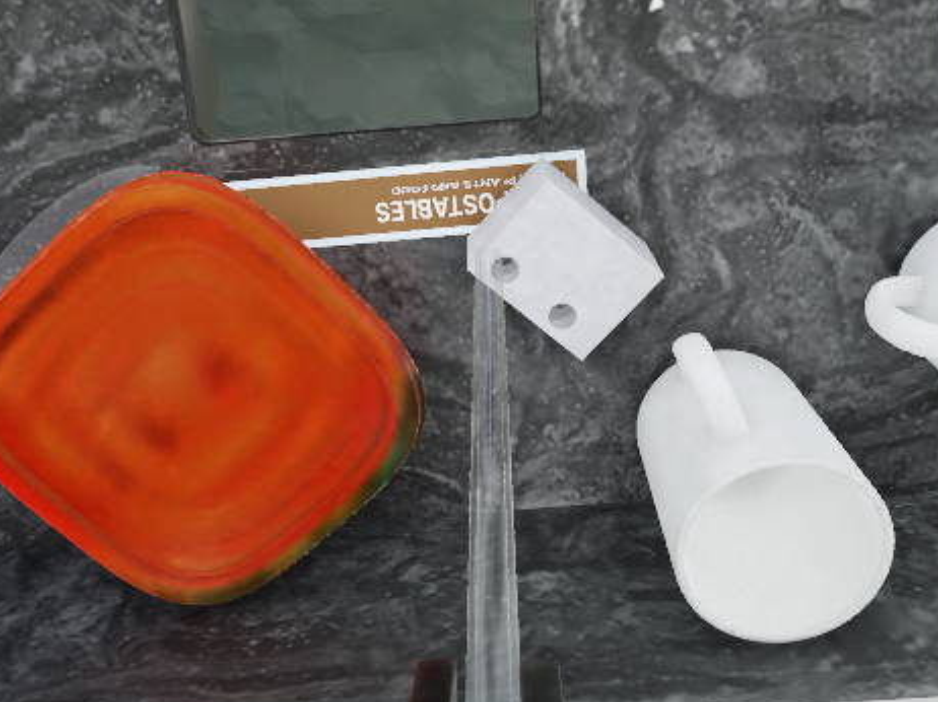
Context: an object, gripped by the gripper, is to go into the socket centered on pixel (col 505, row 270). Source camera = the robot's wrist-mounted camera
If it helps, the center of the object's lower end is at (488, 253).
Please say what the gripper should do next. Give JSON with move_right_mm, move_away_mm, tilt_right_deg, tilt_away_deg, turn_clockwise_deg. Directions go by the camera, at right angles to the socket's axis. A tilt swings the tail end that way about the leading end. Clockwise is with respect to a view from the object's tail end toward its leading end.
{"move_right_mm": 5.9, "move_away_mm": 8.8, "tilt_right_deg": 1, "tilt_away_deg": -5, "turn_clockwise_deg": 0}
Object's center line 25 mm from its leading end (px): (488, 283)
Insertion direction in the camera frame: [0.00, -0.26, 0.96]
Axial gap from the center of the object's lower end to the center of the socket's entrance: 4.3 mm
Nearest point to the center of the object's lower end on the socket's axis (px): (505, 274)
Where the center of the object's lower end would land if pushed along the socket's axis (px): (488, 249)
